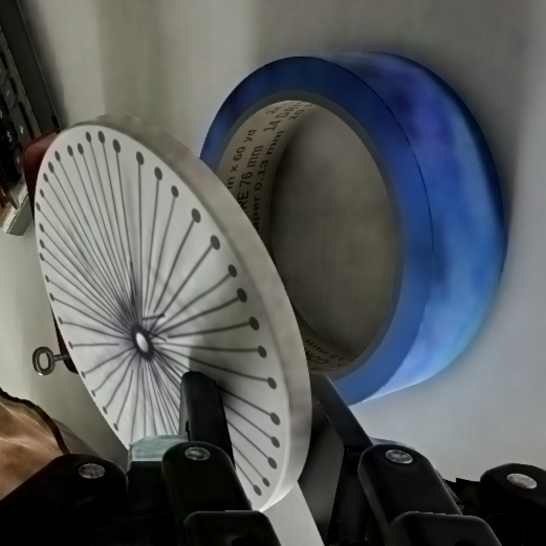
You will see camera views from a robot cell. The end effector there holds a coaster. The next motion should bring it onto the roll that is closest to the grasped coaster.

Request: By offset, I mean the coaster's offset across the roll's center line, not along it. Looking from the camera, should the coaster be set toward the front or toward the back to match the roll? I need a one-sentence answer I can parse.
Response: It should be set toward the back.
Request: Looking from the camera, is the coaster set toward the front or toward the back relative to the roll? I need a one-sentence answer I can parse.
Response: It is set toward the front.
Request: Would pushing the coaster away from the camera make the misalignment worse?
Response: No
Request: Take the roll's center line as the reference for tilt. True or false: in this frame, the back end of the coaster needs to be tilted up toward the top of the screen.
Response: True
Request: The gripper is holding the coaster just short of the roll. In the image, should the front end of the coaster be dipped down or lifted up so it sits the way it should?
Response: down
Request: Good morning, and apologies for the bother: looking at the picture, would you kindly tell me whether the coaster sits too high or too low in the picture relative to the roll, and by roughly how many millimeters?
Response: Too low, by 13 mm
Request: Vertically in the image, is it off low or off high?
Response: Low
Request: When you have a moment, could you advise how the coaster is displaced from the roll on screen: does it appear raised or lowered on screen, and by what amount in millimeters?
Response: Lowered, 13 mm
